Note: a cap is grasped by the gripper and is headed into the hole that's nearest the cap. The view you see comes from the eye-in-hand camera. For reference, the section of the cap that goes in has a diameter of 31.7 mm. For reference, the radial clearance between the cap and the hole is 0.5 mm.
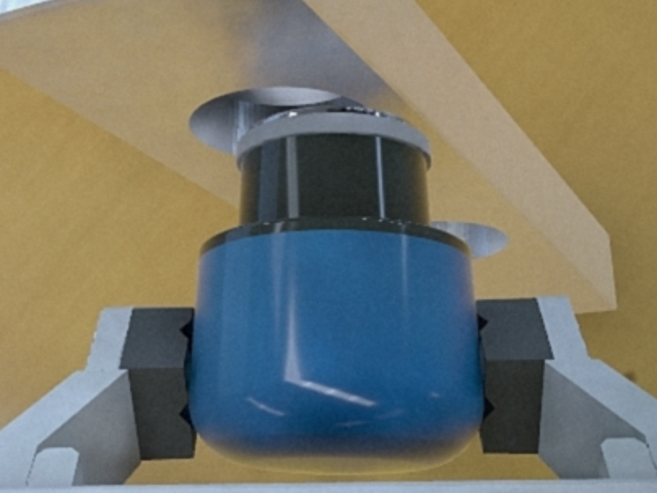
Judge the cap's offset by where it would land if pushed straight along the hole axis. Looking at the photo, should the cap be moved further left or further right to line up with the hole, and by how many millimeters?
Further left, 8.5 mm
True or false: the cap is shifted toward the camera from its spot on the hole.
True
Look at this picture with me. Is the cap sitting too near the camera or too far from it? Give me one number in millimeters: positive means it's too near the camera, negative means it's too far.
+9.4 mm
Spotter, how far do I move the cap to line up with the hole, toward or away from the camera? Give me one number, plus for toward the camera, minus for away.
-9.4 mm
